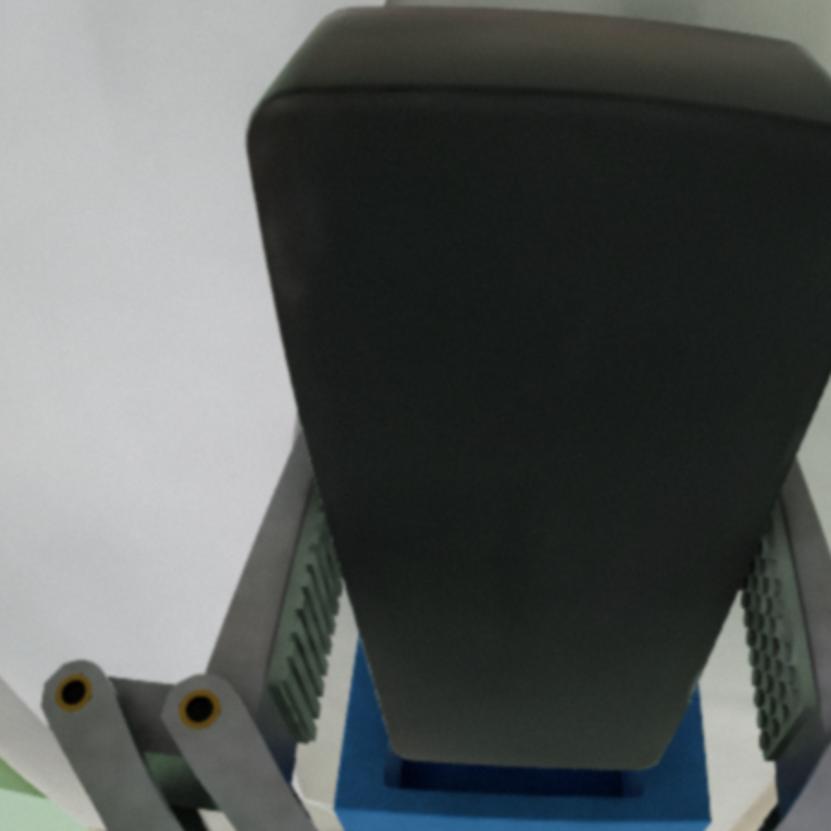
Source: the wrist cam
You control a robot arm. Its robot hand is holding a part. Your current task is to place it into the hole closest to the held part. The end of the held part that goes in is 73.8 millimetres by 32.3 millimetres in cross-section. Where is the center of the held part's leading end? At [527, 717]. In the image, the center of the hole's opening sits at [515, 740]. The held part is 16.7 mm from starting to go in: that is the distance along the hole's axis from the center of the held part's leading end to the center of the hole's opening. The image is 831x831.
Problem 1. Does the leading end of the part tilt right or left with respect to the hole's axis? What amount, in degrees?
0°

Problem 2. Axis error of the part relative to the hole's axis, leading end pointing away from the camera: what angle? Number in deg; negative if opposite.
+2

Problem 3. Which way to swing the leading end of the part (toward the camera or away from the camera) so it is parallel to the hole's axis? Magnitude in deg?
Toward, 2°

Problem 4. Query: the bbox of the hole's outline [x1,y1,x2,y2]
[382, 681, 644, 797]

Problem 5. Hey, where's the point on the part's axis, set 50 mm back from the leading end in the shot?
[535, 631]

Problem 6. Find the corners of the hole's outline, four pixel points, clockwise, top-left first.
[394, 681], [638, 691], [644, 797], [382, 787]

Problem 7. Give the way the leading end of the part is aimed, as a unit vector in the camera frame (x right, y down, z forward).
[-0.04, 0.62, 0.78]

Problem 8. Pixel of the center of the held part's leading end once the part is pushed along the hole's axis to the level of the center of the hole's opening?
[525, 740]
